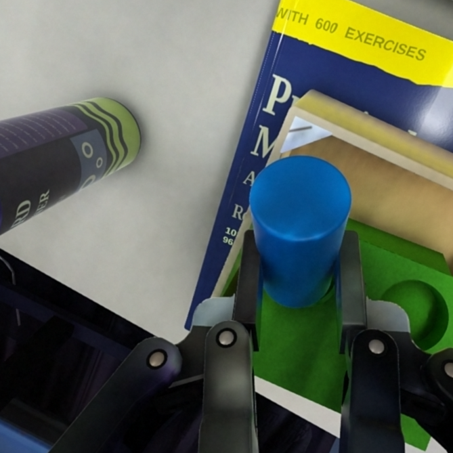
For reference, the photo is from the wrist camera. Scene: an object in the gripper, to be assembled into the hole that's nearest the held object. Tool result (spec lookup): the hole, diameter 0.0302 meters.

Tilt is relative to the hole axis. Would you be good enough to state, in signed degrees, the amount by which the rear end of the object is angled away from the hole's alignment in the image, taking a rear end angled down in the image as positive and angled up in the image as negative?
-26.3°
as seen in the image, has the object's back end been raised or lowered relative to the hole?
it's been raised.
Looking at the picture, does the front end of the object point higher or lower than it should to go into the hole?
lower
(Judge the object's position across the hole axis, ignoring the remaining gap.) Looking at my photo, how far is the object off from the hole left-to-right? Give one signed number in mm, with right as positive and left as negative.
-4.1 mm
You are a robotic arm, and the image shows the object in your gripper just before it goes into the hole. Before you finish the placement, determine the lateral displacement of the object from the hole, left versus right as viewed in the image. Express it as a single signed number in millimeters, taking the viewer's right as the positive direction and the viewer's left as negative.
-4.1 mm
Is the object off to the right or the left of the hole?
It's off to the left.
